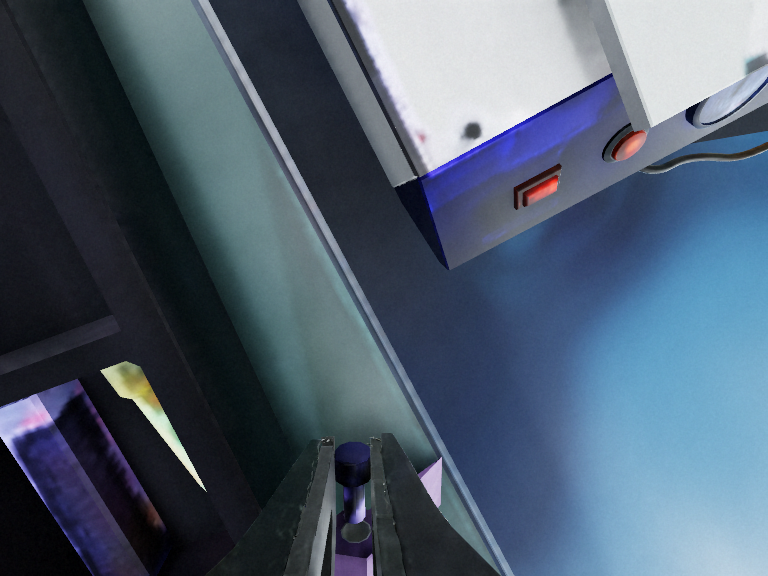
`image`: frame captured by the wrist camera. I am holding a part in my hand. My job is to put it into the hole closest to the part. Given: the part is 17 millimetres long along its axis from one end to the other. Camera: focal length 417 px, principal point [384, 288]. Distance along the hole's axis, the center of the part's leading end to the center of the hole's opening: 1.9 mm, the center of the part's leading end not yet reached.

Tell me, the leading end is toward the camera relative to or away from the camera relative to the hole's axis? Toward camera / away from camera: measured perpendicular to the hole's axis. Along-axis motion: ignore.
away

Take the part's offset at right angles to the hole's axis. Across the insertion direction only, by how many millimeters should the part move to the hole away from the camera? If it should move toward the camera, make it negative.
-1.9 mm

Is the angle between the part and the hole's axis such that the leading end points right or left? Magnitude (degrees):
0°

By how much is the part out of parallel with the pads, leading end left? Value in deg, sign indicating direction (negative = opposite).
0

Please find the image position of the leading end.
[354, 517]

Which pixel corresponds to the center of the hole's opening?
[356, 530]

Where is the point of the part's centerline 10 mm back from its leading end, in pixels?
[353, 479]

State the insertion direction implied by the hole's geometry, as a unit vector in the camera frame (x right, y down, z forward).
[0.00, 0.98, 0.21]

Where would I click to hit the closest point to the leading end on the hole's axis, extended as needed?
[355, 523]

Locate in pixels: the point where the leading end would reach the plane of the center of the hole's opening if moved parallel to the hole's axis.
[354, 524]

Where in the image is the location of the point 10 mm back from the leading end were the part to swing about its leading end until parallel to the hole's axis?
[353, 479]
